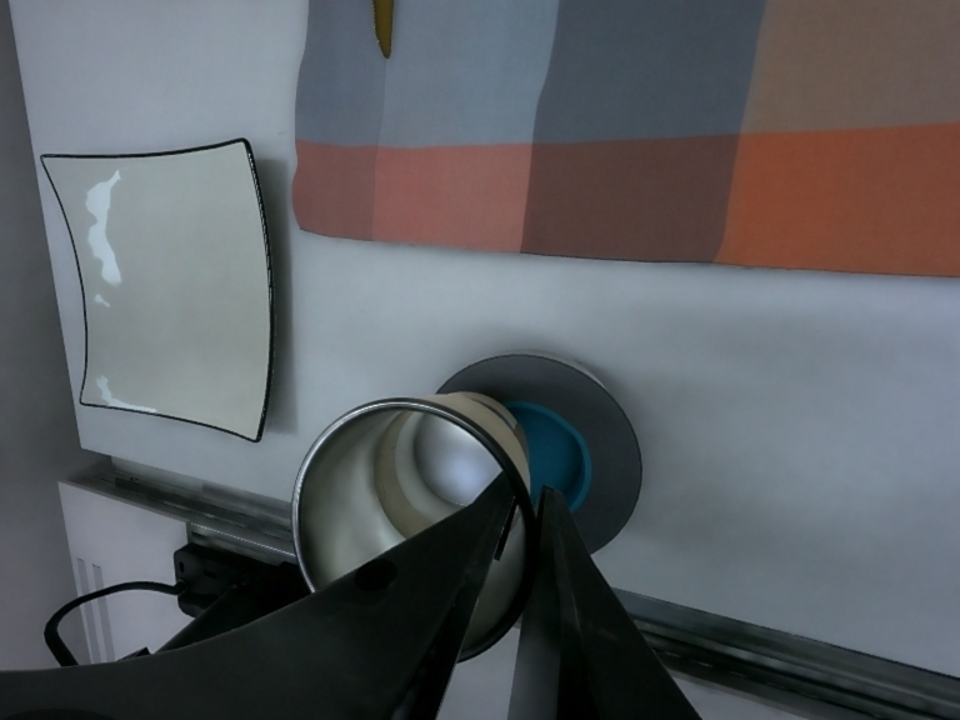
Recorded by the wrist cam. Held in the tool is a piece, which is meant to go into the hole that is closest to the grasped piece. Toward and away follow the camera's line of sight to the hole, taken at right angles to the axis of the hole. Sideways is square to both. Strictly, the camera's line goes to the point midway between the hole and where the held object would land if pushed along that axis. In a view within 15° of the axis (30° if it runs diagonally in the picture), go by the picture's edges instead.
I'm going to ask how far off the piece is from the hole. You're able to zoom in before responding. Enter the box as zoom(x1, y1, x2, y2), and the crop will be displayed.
zoom(320, 310, 640, 630)
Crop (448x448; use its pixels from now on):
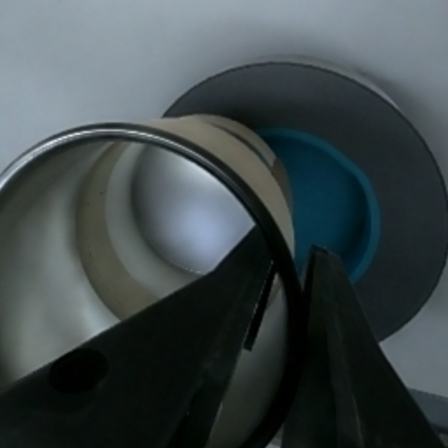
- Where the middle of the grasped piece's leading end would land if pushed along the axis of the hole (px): [210, 190]
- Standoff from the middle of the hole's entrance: 5.3 mm
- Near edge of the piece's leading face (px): [236, 123]
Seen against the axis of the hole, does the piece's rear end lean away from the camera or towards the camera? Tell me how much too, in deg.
8° towards
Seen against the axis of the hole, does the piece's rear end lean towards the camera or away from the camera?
Towards
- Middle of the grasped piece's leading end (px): [206, 195]
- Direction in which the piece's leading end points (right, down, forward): [0.20, 0.01, 0.98]
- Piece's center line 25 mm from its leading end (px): [189, 217]
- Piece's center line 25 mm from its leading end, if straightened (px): [186, 226]
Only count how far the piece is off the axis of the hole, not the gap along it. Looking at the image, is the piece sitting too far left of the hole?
Yes
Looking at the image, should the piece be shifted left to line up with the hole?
No
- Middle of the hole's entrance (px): [278, 217]
